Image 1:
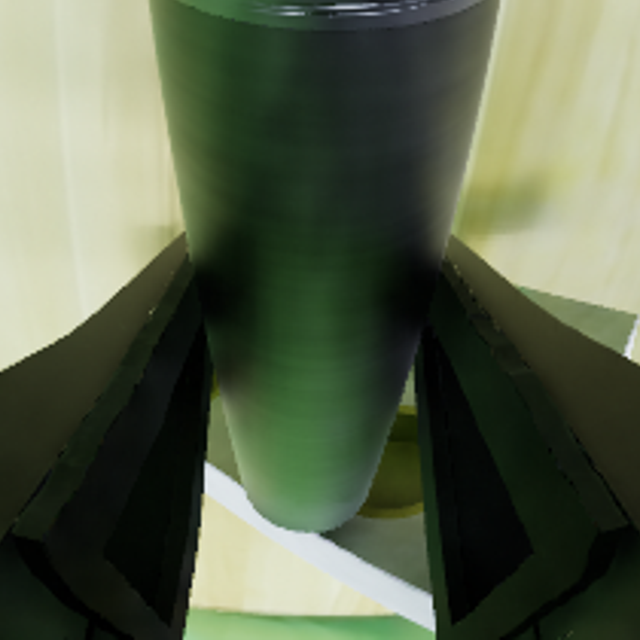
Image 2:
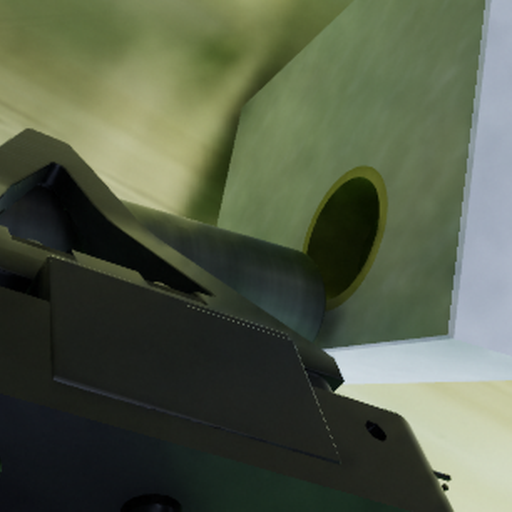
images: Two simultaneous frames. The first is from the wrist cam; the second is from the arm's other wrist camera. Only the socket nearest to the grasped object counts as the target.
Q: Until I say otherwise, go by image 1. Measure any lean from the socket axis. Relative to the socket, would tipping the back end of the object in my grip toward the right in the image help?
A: No
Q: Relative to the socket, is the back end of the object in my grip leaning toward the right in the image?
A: Yes
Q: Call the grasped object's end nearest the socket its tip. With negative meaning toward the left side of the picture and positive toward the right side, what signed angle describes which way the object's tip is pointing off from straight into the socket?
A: -7°
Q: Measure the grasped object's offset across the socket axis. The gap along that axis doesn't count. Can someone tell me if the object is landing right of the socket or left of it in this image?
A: It's landing left of it.
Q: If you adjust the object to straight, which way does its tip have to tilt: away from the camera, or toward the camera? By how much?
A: Toward the camera, 16 degrees
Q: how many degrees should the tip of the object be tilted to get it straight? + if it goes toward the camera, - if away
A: +16°
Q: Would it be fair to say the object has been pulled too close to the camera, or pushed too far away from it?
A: pulled
